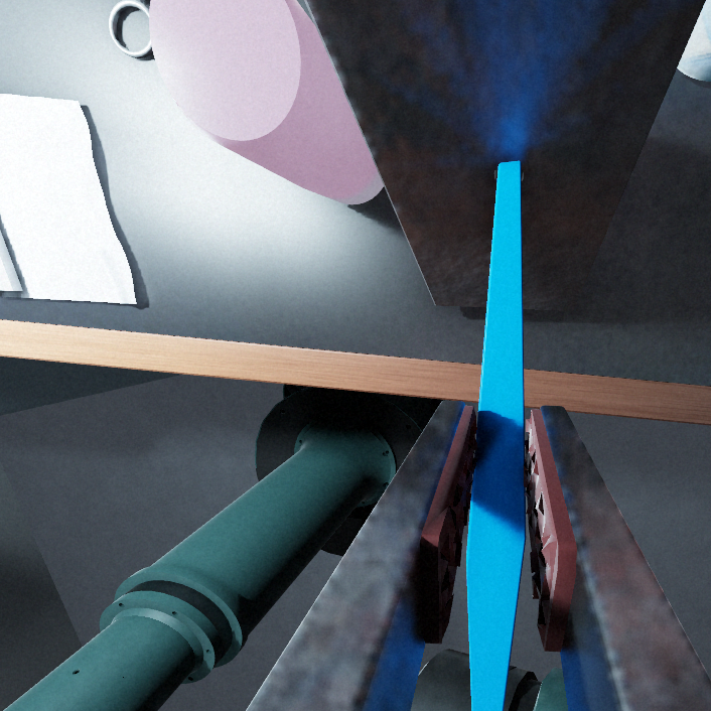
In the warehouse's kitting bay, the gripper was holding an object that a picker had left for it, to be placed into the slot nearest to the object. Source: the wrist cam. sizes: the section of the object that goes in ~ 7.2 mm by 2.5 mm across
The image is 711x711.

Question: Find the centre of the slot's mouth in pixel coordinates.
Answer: (508, 175)
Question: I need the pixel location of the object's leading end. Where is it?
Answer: (509, 163)
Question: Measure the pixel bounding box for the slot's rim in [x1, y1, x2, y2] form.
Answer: [494, 169, 523, 181]
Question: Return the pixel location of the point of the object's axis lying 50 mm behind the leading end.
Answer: (503, 343)
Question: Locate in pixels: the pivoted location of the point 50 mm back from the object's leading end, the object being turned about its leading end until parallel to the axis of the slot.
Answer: (498, 337)
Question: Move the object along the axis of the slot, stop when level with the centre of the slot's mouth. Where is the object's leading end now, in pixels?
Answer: (510, 158)
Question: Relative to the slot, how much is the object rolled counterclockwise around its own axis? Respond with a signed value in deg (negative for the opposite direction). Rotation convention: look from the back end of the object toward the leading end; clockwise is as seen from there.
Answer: -3
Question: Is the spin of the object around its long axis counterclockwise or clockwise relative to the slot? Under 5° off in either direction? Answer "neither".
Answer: neither
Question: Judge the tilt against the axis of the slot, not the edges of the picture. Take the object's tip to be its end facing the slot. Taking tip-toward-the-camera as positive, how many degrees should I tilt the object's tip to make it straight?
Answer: -5 degrees
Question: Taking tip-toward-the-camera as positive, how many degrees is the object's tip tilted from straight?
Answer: 5 degrees
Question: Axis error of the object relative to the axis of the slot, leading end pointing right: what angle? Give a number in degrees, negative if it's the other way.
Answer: -1
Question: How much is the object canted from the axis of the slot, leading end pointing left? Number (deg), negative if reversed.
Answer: 1
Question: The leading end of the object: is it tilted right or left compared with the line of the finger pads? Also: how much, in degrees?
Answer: left, 1°
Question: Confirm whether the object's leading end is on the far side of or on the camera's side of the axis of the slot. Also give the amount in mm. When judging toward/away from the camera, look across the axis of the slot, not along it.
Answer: camera's side, 5 mm
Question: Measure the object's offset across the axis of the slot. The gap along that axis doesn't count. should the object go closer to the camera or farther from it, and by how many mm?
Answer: farther from the camera, 5 mm
